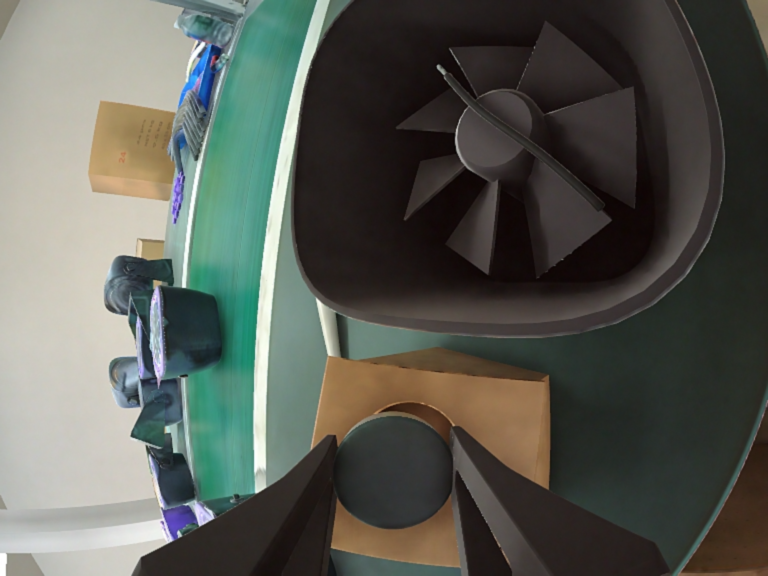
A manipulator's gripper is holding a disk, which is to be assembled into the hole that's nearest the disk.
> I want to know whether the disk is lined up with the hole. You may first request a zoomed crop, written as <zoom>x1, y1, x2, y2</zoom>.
<zoom>300, 330, 510, 540</zoom>
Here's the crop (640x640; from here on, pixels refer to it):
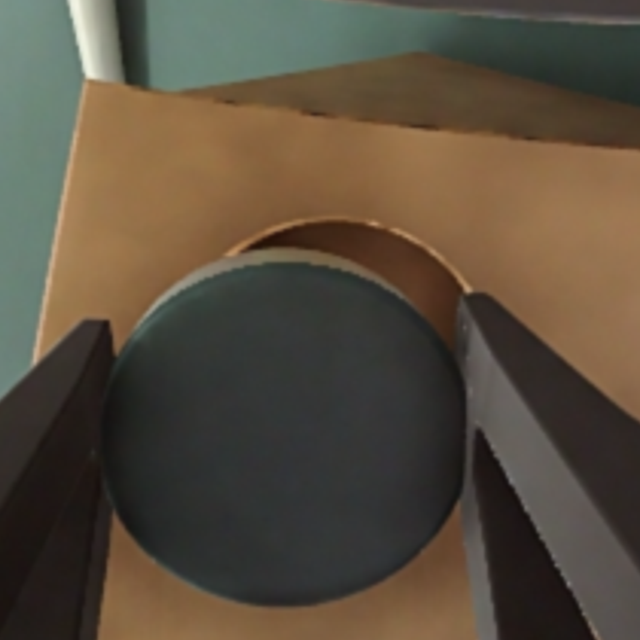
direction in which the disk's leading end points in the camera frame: [0.01, 0.25, 0.97]
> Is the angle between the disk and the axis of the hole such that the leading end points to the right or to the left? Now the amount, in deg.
5° left
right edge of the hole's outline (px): [496, 371]
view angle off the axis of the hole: 6°
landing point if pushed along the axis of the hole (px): [287, 401]
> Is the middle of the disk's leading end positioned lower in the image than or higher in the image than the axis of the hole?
lower
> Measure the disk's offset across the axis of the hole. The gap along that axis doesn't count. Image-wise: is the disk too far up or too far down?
Too far down
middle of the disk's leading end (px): [282, 409]
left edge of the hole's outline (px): [165, 375]
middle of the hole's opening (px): [330, 377]
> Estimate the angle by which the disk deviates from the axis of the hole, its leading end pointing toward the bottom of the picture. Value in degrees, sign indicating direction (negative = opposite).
-7
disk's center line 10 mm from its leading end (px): [284, 432]
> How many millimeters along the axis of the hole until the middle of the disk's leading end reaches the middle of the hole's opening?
Hard to tell from nearly end-on: roughly 2 to 16 mm. A look from the side would help.
